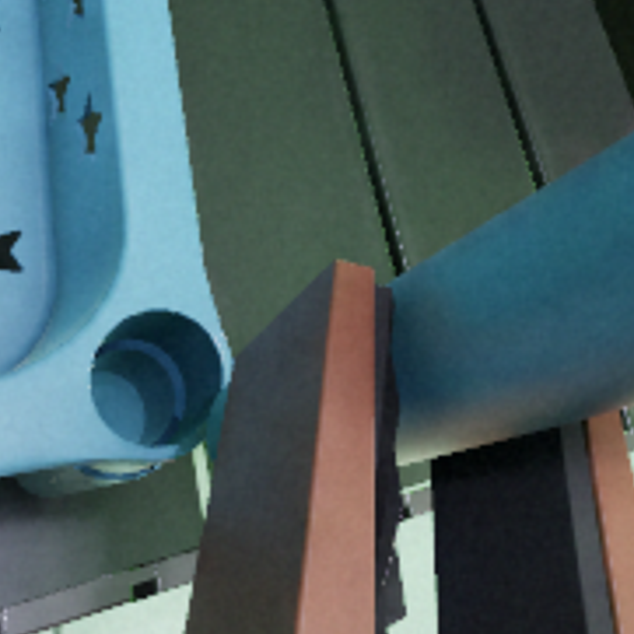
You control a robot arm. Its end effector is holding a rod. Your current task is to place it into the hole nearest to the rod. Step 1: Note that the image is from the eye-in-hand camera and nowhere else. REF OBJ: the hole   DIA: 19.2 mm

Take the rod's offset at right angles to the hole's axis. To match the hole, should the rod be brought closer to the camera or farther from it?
Closer

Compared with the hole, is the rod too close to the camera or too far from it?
Too far

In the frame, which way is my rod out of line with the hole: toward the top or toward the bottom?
bottom

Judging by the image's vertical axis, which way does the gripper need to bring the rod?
Up
